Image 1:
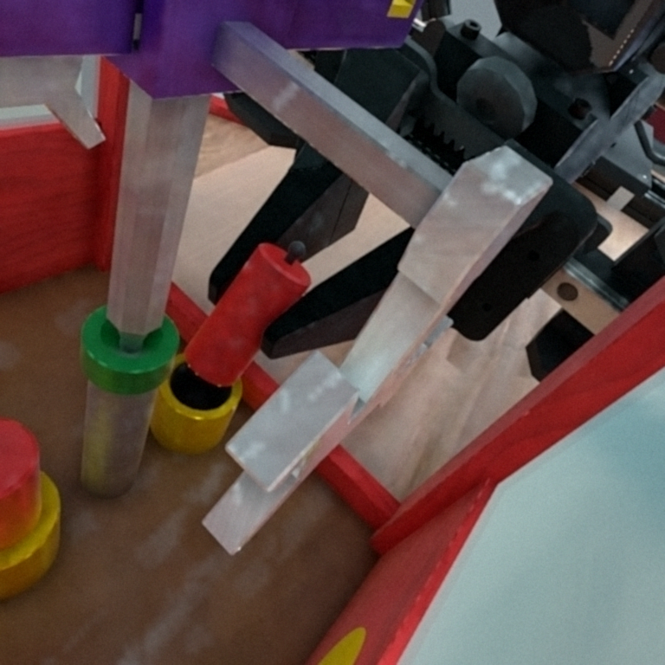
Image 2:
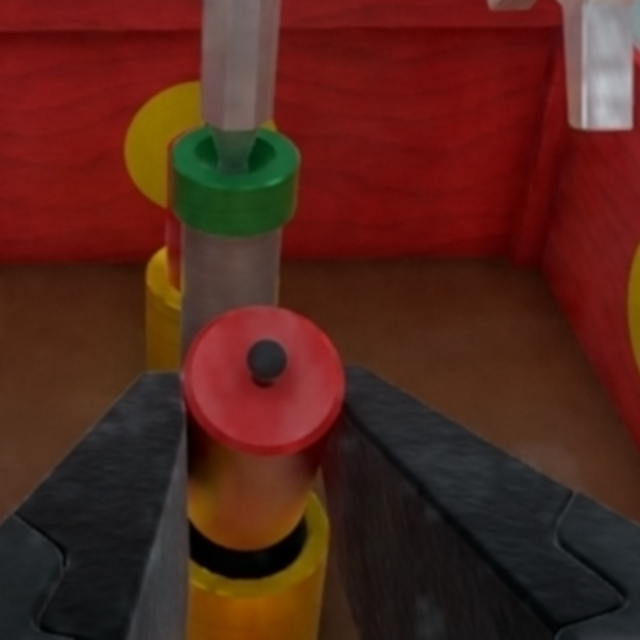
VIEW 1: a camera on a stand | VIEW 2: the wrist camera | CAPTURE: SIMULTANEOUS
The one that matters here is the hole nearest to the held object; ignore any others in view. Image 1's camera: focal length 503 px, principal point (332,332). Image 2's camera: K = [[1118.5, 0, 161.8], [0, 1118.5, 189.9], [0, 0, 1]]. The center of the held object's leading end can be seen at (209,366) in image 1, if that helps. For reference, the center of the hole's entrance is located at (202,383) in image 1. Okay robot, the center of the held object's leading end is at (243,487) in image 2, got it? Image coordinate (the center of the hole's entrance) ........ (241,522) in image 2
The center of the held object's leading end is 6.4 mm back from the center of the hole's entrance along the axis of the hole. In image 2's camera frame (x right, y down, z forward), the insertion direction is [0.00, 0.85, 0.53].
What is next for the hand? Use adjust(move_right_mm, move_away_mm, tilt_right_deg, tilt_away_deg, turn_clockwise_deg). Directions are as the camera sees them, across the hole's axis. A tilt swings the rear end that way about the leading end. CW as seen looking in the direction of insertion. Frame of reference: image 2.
adjust(0.0, 0.6, -2, 26, 0)
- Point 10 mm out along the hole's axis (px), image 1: (210,358)
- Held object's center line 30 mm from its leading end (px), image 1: (282,269)
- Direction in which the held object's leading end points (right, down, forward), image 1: [-0.61, 0.73, 0.32]
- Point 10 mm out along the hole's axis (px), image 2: (245,460)
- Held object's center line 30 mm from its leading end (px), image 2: (262,384)
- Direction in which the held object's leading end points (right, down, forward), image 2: [0.01, 0.53, 0.85]
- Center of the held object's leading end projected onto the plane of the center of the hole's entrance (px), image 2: (241,527)
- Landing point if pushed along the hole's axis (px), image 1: (204,382)
